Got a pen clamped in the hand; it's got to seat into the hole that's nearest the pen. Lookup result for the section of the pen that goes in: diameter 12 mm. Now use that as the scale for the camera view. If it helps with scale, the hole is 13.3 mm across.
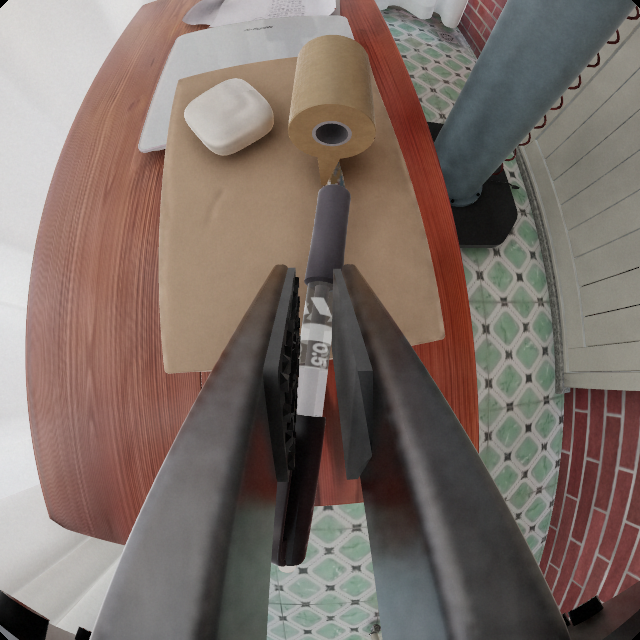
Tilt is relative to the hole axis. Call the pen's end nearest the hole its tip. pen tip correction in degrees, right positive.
-5.0
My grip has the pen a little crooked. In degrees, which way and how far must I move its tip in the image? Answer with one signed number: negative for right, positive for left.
5.0°
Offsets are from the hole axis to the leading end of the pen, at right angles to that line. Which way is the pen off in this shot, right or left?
It's off to the right.
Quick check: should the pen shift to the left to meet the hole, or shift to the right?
It should shift to the left.
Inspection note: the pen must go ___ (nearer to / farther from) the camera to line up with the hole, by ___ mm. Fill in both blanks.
Nearer to, 1.8 mm
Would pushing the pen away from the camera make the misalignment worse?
Yes
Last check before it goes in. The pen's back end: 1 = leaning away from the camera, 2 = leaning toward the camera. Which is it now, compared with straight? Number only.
2
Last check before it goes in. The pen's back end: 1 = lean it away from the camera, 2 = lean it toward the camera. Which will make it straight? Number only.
1
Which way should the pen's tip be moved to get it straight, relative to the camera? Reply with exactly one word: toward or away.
toward
